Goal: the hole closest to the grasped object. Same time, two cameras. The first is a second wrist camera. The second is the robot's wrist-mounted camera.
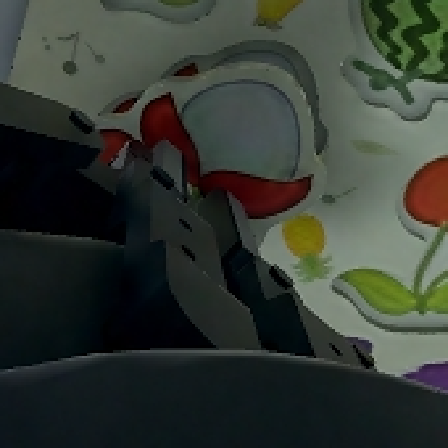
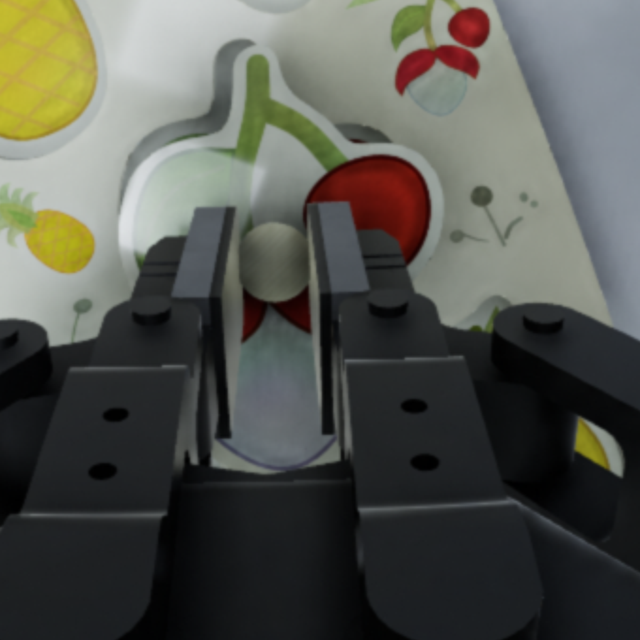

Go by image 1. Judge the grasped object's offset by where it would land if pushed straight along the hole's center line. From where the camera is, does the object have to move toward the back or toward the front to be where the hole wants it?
back
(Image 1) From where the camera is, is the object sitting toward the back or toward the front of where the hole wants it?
front
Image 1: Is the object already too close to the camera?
Yes
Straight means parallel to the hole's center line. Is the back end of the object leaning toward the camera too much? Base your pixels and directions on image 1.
No
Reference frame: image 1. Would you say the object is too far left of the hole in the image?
Yes
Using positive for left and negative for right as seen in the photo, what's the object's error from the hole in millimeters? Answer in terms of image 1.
+2.9 mm
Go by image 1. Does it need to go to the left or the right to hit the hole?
right
